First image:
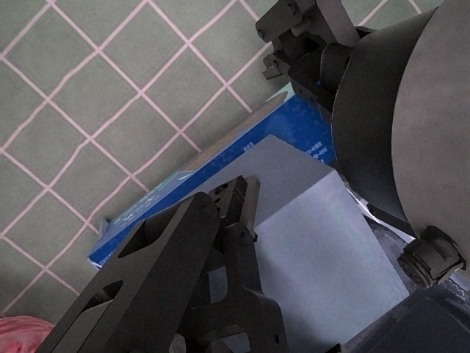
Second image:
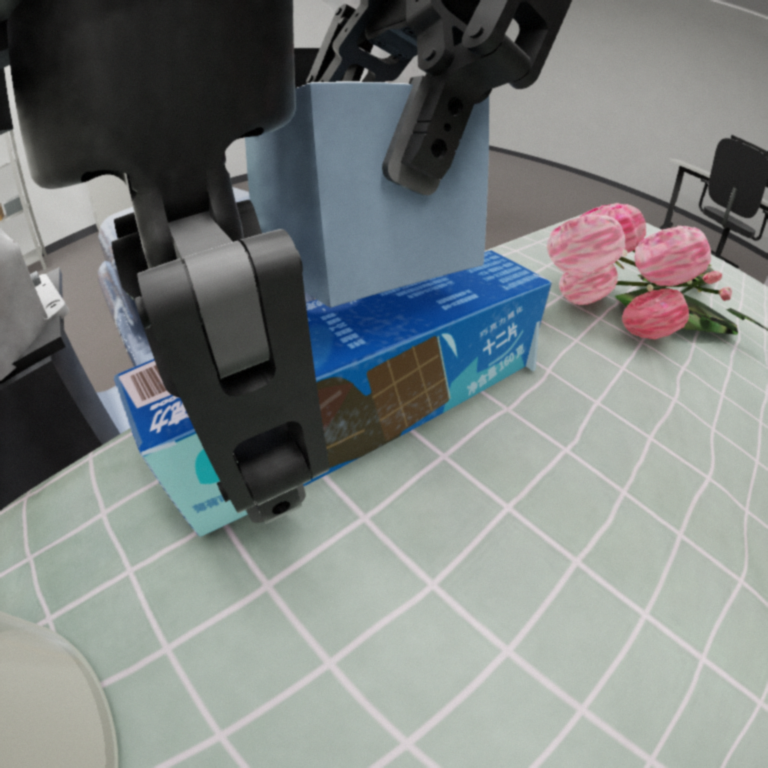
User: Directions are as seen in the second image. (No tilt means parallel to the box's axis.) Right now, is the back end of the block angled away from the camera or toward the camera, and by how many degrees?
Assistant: Away from the camera, 6 degrees
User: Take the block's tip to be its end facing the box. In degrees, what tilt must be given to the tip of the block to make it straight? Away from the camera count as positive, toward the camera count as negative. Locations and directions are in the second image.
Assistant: +6°
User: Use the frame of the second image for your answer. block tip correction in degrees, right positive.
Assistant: -3
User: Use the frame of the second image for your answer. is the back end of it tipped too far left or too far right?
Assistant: left
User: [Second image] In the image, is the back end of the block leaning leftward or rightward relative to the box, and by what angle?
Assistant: Leftward, 3°
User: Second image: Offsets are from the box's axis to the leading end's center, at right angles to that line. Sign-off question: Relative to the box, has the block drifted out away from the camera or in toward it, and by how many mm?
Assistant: Out away from the camera, 18.7 mm
